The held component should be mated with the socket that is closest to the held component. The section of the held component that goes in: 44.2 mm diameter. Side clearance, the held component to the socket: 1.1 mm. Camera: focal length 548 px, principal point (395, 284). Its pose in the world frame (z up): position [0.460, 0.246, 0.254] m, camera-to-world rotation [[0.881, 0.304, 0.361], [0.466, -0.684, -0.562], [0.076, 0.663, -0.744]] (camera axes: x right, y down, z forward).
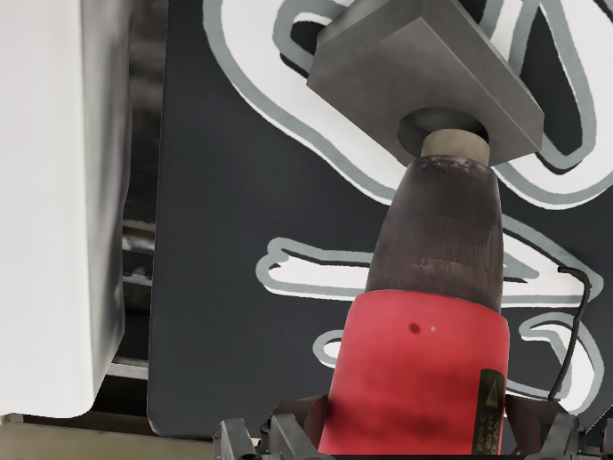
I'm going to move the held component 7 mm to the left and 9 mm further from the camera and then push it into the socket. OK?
No. Tilt the held component's rear end 7° nearer to the camera, pivoting on its leading end. Then make that move, and guide it straight in.
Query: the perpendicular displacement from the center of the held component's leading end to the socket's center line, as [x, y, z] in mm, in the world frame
[-2.6, -9.9, -5.7]
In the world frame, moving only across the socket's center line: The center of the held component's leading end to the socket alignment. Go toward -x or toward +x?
-x
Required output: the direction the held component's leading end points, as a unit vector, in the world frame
[-0.06, 0.60, -0.80]
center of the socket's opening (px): (442, 138)
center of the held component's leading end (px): (456, 146)
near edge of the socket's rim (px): (446, 107)
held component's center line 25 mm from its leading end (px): (448, 193)
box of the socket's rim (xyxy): [396, 106, 488, 165]
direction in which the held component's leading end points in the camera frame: [0.17, -0.96, 0.24]
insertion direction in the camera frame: [0.17, -0.92, 0.37]
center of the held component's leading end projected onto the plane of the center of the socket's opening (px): (459, 128)
